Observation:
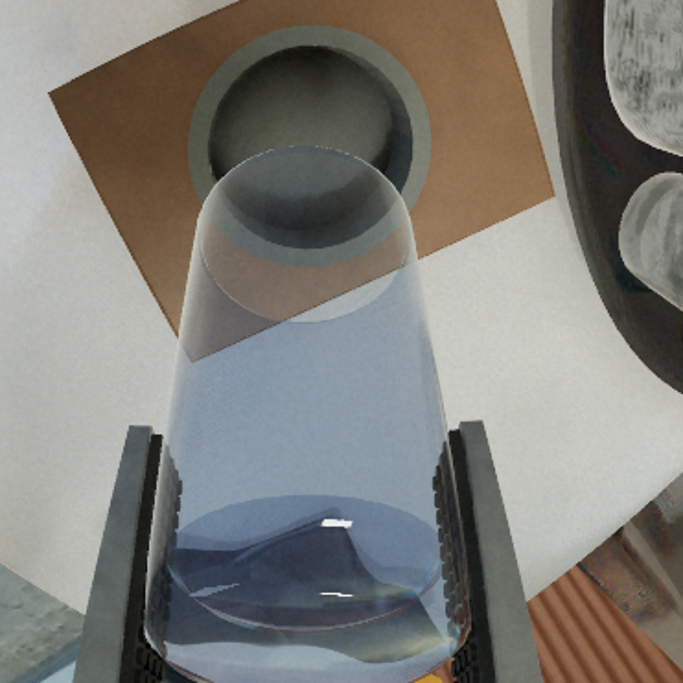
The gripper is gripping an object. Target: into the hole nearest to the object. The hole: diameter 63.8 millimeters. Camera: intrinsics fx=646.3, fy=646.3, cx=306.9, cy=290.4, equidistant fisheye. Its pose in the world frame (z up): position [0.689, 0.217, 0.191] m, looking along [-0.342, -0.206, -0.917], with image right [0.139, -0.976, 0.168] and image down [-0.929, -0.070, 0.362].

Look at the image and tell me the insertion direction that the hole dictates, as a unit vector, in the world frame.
[0.00, 0.00, -1.00]

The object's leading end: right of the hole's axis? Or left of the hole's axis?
left

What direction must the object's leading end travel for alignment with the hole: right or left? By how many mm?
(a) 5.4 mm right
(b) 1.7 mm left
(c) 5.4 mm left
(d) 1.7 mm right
a

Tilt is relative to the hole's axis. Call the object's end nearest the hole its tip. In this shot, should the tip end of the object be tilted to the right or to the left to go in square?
It should be tilted to the left.

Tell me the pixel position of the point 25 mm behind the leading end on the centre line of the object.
(304, 293)

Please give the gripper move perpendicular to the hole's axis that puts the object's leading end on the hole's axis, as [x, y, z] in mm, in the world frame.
[25.2, -1.9, 0.0]

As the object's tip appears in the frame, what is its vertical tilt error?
Tip tilted up

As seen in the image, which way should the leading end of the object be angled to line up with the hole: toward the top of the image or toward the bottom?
bottom

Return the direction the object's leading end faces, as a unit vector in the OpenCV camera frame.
[-0.01, -0.60, 0.80]

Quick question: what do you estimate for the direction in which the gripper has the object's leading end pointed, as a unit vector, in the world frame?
[0.28, -0.11, -0.95]

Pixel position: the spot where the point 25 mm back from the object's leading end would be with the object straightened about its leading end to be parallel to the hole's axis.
(320, 270)

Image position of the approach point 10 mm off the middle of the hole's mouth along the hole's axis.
(319, 154)

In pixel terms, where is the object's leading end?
(304, 241)

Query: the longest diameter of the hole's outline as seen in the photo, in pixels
207

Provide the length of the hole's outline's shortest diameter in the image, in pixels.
200

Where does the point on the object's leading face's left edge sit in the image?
(197, 238)

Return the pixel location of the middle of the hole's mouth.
(313, 149)

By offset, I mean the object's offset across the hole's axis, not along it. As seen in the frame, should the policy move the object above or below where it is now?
Above

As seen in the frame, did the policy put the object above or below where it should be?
Below

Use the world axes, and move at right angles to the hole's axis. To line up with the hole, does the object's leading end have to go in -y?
yes

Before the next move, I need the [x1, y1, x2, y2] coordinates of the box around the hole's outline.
[208, 45, 413, 248]

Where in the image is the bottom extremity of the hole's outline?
(313, 249)

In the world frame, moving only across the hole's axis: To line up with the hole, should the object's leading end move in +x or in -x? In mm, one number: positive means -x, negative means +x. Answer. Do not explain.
-25.2

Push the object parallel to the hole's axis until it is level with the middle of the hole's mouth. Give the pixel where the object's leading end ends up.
(296, 227)
